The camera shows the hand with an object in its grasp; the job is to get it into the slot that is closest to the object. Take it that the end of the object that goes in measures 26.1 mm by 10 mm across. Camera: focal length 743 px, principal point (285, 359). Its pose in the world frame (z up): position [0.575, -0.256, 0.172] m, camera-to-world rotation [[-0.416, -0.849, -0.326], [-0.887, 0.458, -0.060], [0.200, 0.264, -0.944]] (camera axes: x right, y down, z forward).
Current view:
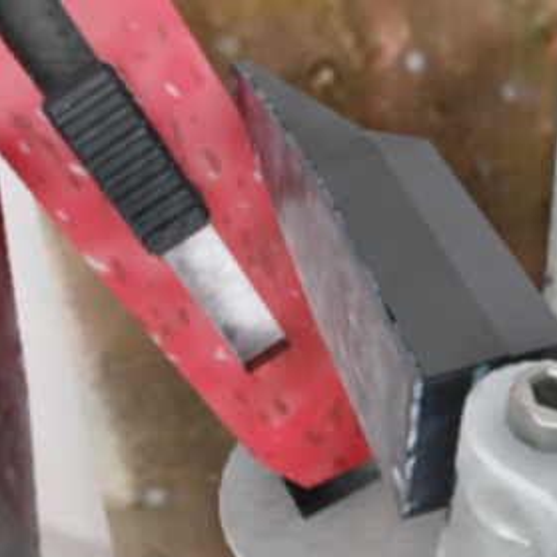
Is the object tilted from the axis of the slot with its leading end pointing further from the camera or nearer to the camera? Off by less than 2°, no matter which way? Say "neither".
nearer
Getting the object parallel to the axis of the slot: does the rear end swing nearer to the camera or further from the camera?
nearer
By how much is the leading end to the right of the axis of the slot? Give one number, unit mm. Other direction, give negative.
0.1
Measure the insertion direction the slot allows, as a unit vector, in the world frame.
[-0.94, 0.00, -0.33]
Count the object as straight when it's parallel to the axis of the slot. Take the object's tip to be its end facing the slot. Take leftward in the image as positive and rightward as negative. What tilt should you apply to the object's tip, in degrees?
8.7°
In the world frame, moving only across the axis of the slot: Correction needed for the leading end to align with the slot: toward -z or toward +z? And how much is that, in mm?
0.1 mm -z
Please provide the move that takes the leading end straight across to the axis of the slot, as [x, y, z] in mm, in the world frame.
[0.0, 0.1, -0.1]
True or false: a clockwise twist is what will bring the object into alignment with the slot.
False
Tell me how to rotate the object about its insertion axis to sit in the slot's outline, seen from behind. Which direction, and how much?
Counterclockwise, 3.5 degrees
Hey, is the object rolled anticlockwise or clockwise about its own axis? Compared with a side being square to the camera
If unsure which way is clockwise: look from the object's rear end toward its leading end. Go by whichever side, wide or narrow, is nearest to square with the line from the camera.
clockwise
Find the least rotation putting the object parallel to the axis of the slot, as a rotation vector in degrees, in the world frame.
[3, -7, -7]
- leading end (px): (353, 448)
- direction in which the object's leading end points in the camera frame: [0.48, 0.70, 0.53]
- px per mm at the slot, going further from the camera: 4.1
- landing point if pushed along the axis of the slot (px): (359, 462)
